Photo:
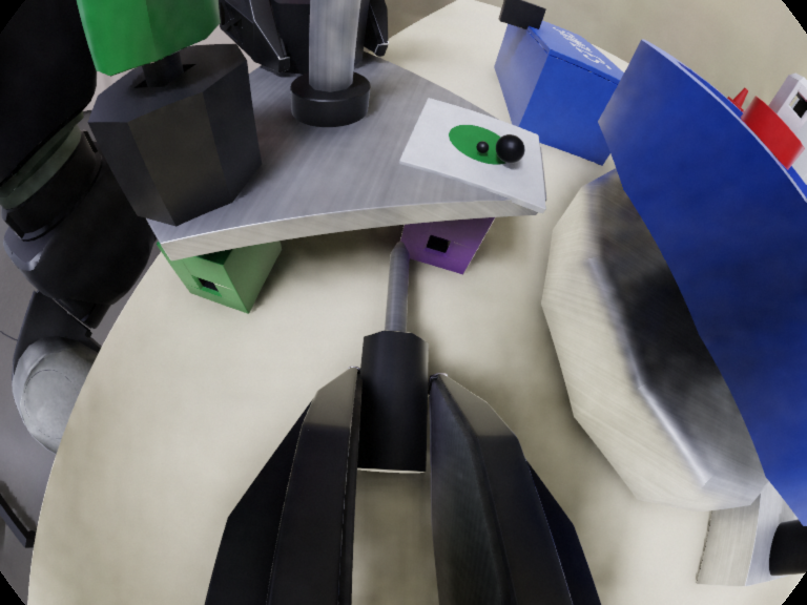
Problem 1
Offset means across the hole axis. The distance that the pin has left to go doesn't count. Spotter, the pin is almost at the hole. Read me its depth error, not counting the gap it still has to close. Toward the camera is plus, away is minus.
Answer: +4 mm
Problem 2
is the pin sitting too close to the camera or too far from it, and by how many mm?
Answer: too close to the camera, 4 mm
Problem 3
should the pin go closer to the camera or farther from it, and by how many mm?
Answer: farther from the camera, 4 mm
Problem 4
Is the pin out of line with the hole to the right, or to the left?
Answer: left
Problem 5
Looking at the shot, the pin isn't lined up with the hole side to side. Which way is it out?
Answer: Left
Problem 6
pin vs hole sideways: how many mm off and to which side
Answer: 10 mm, left
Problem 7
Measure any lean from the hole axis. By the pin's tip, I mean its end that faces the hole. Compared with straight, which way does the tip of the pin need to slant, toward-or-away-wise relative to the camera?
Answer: Toward the camera
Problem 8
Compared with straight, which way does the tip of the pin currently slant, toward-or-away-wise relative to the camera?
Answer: Away from the camera
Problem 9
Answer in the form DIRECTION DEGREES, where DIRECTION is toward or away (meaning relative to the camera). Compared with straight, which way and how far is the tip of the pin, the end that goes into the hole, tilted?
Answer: away 2.1
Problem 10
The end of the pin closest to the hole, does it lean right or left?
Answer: It leans left.
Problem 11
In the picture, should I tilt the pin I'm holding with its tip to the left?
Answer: No
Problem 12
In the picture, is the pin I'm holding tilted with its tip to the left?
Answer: Yes
